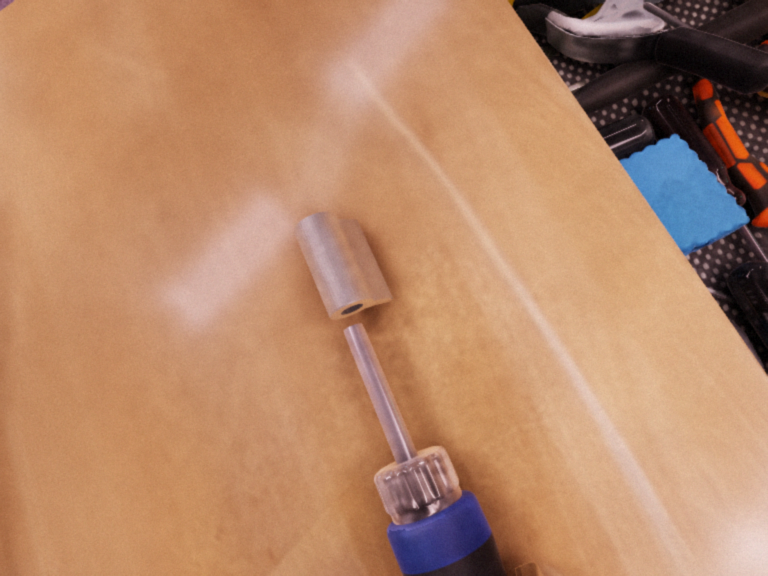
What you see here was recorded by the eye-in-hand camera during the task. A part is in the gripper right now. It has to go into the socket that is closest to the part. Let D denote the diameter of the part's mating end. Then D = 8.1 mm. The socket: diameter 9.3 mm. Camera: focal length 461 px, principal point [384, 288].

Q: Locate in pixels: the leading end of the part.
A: [352, 327]
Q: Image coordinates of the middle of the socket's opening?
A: [352, 309]
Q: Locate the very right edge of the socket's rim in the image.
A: [363, 304]
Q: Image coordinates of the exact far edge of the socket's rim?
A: [353, 311]
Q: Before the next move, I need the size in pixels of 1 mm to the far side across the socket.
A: 0.6
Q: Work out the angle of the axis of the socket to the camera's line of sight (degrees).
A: 76
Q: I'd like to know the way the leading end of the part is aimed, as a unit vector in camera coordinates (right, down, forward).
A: [-0.40, -0.88, 0.25]
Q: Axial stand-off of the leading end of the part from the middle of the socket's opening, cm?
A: 0.65 cm
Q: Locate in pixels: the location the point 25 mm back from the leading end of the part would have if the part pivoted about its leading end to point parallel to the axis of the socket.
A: [379, 388]
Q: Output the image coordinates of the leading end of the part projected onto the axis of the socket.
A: [358, 324]
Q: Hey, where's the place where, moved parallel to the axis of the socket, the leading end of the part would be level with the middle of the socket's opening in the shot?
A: [346, 312]
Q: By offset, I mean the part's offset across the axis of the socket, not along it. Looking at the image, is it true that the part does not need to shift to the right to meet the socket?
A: No
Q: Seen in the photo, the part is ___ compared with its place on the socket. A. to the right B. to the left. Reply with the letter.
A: B
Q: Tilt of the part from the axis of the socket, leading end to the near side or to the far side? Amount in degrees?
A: 0°
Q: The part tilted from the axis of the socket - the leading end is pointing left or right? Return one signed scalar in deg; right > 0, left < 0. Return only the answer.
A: 0
